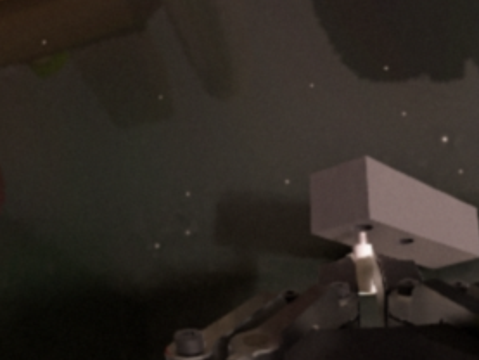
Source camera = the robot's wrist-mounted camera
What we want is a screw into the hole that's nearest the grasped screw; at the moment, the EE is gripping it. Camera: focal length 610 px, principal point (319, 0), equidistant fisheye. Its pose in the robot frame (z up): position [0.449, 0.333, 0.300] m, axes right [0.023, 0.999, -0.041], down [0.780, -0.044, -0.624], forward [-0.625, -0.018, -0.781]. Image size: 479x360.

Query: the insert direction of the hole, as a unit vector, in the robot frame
[-1.00, 0.00, 0.00]
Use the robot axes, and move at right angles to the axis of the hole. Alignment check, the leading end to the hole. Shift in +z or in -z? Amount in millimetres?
Unclear from this view: probably between 7 mm -z and 3 mm +z. A closer look or another angle would help.
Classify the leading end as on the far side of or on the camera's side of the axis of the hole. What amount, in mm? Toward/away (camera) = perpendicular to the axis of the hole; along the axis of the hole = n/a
Unclear from this view: somewhere between 8 mm to the camera's side and 2 mm to the far side. I'd look again from closer, or from another side.
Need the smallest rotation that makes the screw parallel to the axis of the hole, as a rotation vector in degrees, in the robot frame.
[0, -9, 0]
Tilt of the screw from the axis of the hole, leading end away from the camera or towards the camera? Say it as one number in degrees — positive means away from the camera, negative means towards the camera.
-9
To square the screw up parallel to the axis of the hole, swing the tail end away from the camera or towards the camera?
Towards
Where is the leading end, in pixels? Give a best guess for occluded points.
(361, 231)
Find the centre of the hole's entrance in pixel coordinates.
(362, 227)
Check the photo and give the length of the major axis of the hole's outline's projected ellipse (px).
23 px
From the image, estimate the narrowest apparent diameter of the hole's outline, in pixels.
6 px
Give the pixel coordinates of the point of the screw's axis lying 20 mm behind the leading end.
(363, 284)
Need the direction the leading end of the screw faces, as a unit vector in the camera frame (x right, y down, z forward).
[-0.03, -0.87, 0.50]
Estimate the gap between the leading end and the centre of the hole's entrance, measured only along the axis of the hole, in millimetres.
2 mm
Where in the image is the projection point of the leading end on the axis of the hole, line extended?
(362, 231)
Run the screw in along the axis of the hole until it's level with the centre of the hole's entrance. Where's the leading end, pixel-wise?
(361, 228)
